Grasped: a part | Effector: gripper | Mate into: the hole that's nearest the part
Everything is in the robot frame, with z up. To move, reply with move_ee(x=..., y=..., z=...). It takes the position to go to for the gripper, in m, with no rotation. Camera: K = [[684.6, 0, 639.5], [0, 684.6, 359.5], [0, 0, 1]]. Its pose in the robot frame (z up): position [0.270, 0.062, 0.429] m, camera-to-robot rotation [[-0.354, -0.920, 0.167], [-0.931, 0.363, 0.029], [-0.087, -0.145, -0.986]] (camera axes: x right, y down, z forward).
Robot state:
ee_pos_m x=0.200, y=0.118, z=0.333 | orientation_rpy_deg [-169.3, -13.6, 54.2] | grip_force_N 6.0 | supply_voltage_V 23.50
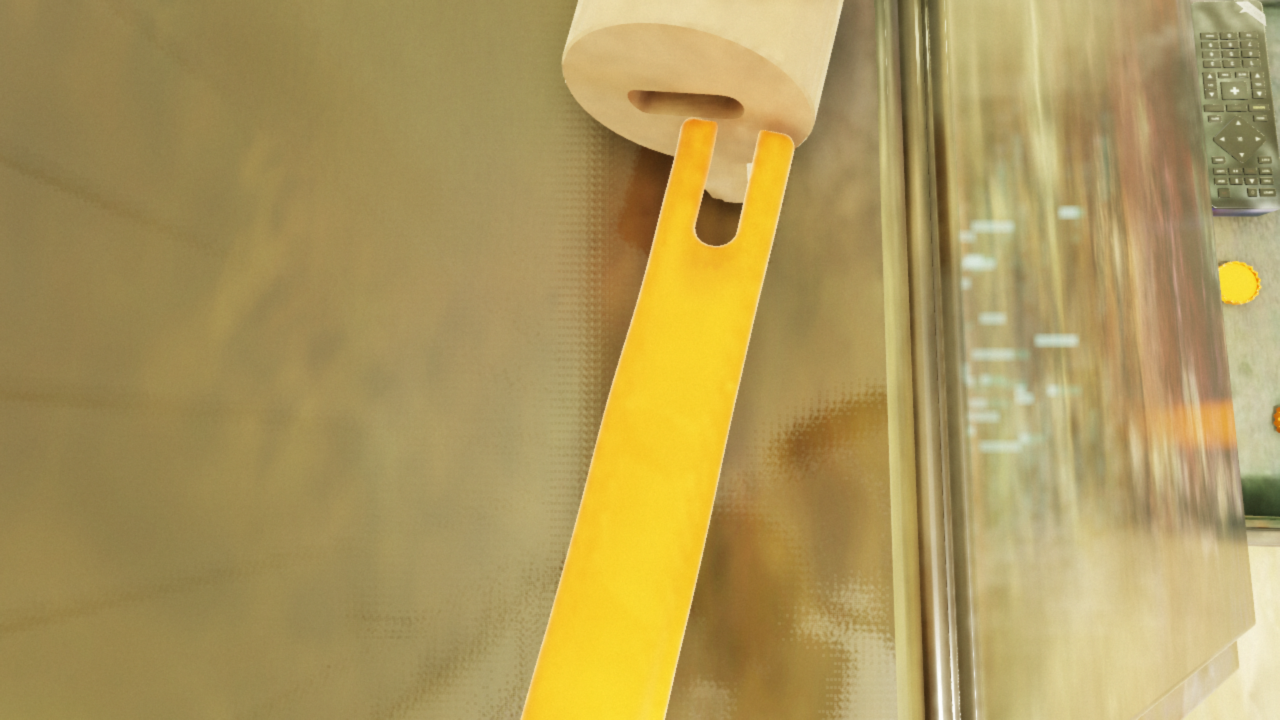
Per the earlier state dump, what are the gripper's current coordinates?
x=0.200, y=0.118, z=0.333

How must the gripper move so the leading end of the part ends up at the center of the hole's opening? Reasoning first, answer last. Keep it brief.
Now at x=0.200, y=0.118, z=0.333
Move by x=0.008, y=0.007, z=0.000
x: 0.200 + 0.008 = 0.208
y: 0.118 + 0.007 = 0.125
z: 0.333 + 0.000 = 0.333
Answer: move_ee(x=0.208, y=0.125, z=0.333)
